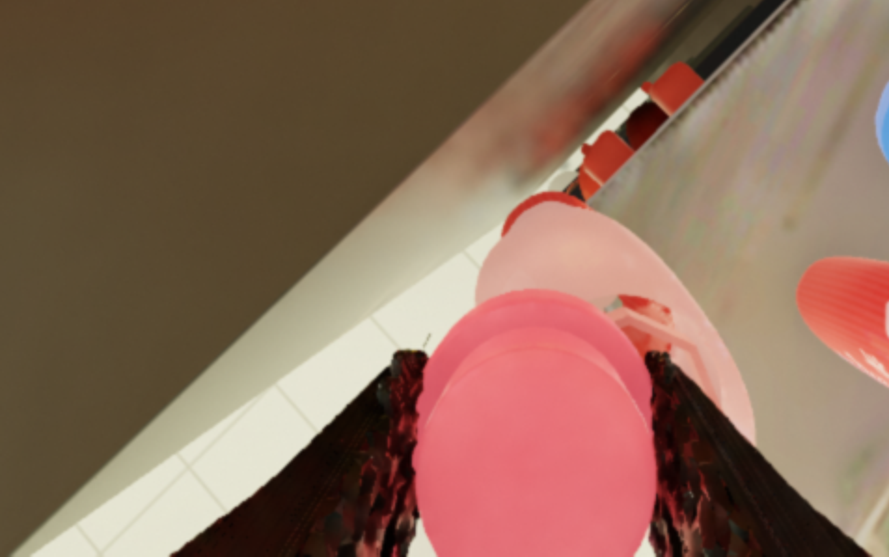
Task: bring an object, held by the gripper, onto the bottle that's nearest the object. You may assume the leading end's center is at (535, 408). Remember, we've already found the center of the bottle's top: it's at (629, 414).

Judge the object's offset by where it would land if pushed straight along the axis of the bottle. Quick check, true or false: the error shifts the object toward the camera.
True
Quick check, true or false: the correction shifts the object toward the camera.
False
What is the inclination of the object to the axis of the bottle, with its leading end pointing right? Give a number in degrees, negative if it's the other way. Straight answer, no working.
-1
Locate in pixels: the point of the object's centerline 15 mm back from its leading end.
(535, 441)
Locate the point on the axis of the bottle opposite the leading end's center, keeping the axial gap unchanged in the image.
(631, 419)
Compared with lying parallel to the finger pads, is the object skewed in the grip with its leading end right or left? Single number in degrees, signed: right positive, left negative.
-1
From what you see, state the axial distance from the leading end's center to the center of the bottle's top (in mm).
2 mm
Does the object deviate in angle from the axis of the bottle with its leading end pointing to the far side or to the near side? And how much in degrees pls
far side, 3 deg
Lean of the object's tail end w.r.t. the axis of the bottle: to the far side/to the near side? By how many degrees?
near side, 3 deg
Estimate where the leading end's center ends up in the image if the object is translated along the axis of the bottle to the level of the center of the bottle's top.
(535, 403)
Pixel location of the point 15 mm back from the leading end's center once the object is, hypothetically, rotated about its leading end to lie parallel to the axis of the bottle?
(534, 448)
